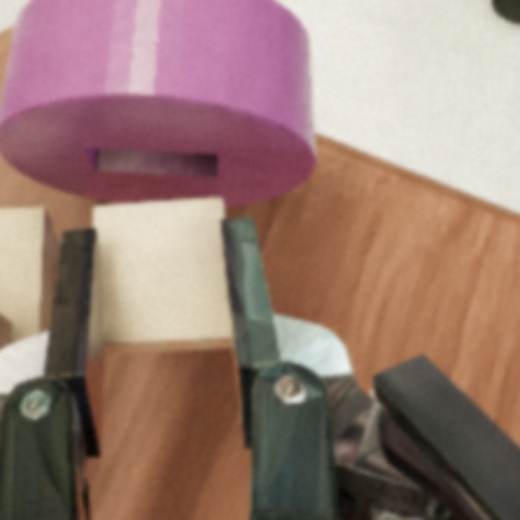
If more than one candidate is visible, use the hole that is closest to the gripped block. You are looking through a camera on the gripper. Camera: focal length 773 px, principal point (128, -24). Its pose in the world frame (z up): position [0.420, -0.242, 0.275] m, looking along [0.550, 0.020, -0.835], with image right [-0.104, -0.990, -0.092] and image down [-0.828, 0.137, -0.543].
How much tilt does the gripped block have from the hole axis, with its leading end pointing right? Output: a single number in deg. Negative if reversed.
-7

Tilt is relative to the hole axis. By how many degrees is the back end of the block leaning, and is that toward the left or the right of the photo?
7°, toward the right.

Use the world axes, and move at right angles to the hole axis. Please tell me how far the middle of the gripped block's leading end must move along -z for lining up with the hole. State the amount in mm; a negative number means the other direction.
2.0

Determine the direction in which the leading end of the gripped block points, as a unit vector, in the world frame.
[1.00, -0.06, -0.01]

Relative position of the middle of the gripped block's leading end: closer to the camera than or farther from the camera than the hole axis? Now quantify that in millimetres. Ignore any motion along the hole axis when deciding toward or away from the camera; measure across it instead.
2.2 mm closer

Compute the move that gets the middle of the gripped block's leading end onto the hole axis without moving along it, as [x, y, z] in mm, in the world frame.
[0.5, 2.4, -2.0]

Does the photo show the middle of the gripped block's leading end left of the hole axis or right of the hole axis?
right

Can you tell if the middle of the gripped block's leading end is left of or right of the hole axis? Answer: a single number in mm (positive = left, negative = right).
-2.3

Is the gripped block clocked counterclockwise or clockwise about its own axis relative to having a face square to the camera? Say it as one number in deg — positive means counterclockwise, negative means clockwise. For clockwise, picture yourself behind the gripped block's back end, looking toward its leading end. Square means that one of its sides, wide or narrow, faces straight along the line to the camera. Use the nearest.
3
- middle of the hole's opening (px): (152, 162)
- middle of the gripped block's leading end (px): (159, 209)
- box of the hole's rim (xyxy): [84, 147, 218, 177]
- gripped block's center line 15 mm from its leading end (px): (163, 277)
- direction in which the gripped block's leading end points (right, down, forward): [-0.04, -0.83, 0.55]
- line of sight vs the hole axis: 71°
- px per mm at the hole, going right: 4.1
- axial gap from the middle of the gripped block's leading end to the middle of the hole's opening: 11.9 mm
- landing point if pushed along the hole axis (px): (162, 160)
